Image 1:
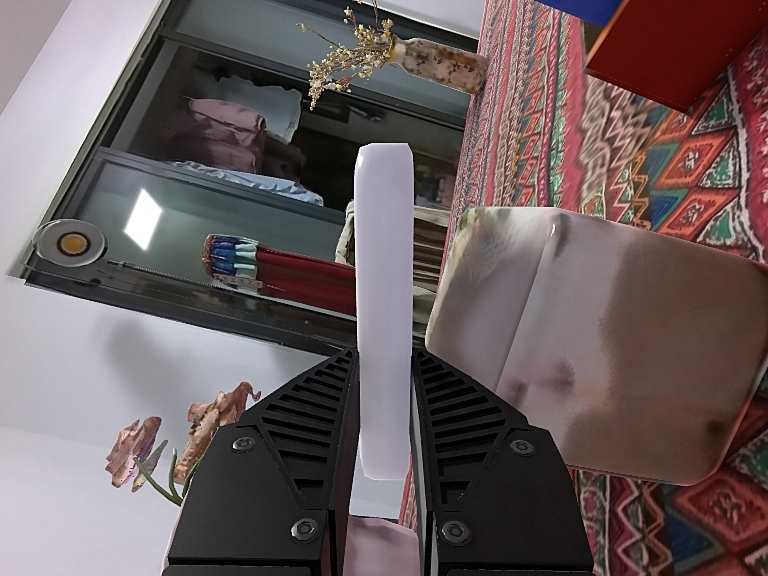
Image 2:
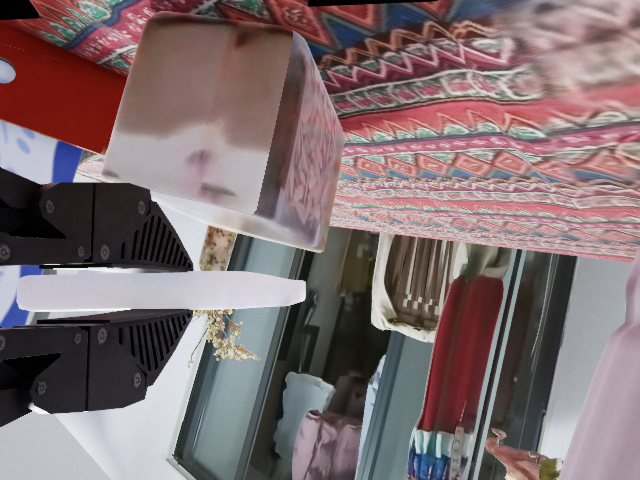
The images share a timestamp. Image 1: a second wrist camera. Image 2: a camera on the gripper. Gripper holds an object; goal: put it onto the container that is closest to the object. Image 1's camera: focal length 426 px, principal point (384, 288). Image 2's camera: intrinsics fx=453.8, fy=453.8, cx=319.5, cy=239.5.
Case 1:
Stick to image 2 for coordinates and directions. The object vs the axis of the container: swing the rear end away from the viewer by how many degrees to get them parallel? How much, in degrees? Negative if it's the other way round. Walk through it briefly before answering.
If it were straight, the object would be seen about 93° from end-on
It's seen about 88° from end-on
Its rear end leans 93 - 88 = 5° toward the viewer, so its leading end points away from the viewer
Answer: +5
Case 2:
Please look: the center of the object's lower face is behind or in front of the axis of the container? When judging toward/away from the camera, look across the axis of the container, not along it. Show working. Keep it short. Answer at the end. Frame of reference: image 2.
Image 2: leading end at (185, 276), container at (231, 222)
Image 1: leading end at (403, 259), container at (467, 298)
Let g be the gap along the axis, d the offset away from image 2's camera, and s the offset to the right in image 2
s ≈ -19.1 mm
In image 2 it looks 40.8 mm out along the axis: 1.0 g + 0.09 d = 40.8
In image 1 it looks -11.0 mm across the axis (down is positive): -0.58 d + 0.81 s = -11.0
Solving: g = 41.5 mm, d = -7.7 mm
Answer: in front
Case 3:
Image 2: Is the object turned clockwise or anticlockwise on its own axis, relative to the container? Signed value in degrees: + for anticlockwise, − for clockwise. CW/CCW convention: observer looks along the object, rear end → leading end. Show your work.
Across its leading end, its midline runs from (113, 278) to (260, 274)
Matched to the container, that would run from (116, 278) to (258, 273)
So it's rolled about 4° clockwise
Answer: -4
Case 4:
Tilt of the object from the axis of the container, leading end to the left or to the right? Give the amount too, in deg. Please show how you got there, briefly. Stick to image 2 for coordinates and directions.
Leading end at (185, 276)
20 mm back along its center line: (184, 307)
If it were straight, that would be at (176, 306)
The difference has a component of 8.7 px to the right
At about 1.63 px/mm, that's 8.7 / 1.63 = 5.3 mm
Its rear end leans asin(5.3 / 20) = 15° that way, so its leading end points to the left
Answer: left, 15°
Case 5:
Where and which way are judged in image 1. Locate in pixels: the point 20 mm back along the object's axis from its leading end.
(363, 259)
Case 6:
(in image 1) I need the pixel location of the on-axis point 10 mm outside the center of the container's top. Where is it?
(450, 294)
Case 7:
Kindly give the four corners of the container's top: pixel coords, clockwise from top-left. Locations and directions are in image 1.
(462, 206), (564, 207), (477, 464), (422, 341)
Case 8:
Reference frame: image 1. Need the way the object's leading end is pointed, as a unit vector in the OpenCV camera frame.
[1.00, -0.01, 0.00]
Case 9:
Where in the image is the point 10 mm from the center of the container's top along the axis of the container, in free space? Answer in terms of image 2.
(227, 237)
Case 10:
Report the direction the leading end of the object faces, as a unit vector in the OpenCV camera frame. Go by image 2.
[-0.02, -0.99, 0.11]
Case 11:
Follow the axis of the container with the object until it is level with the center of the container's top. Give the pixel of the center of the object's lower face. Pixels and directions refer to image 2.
(203, 213)
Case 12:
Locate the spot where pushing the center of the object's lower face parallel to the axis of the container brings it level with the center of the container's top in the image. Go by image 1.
(483, 280)
